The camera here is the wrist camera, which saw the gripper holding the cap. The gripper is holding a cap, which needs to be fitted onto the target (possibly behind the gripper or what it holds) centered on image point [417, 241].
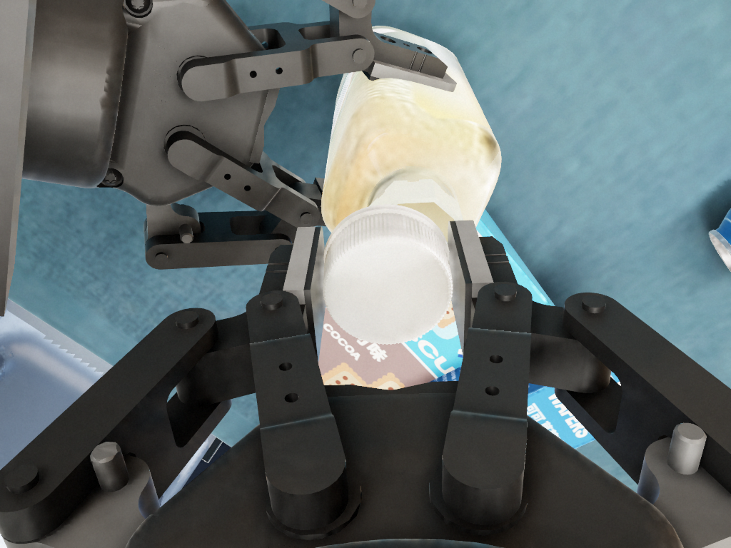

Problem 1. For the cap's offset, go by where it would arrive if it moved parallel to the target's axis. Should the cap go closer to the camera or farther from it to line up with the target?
Farther
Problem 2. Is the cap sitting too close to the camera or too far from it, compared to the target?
Too close
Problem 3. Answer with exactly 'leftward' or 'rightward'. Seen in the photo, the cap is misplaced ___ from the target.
leftward
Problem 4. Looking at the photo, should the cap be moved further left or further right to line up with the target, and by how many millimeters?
Further right, 10 mm
